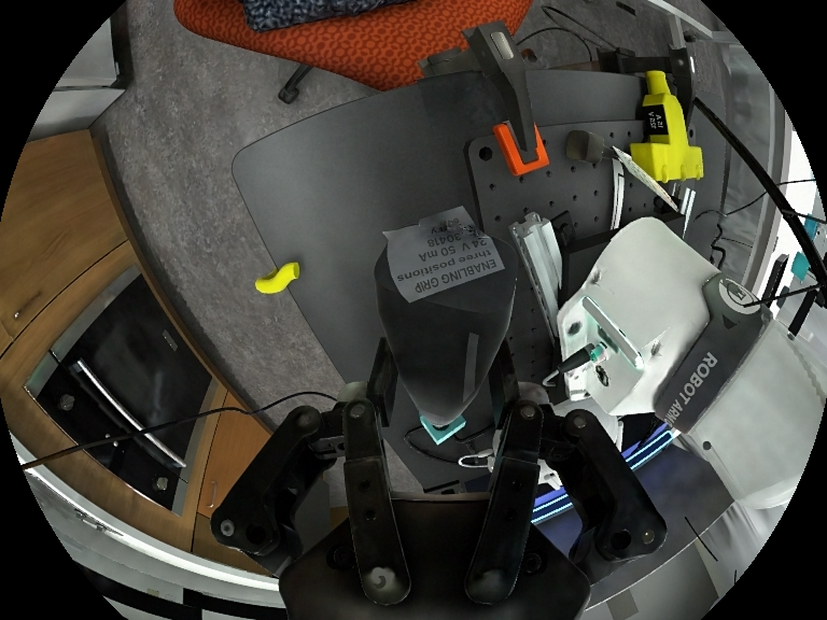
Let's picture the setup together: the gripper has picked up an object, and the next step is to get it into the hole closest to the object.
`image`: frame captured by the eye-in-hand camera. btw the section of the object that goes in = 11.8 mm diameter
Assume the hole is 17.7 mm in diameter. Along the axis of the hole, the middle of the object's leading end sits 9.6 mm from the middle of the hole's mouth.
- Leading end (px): (438, 422)
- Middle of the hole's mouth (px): (440, 422)
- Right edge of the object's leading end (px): (444, 422)
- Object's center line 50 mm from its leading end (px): (439, 409)
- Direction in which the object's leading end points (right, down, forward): [0.06, 0.57, 0.82]
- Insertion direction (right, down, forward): [0.08, 0.55, 0.83]
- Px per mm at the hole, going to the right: 1.0
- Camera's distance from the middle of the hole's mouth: 28.9 cm
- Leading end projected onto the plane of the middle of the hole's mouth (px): (438, 424)
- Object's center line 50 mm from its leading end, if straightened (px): (438, 410)
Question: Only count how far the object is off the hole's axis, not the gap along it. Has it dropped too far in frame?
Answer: Yes
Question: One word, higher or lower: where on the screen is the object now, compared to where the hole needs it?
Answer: lower
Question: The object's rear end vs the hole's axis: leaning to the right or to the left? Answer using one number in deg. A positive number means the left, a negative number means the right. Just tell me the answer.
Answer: -1
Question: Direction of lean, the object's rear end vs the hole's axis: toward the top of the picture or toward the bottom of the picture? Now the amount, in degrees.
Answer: Up, 1 degree
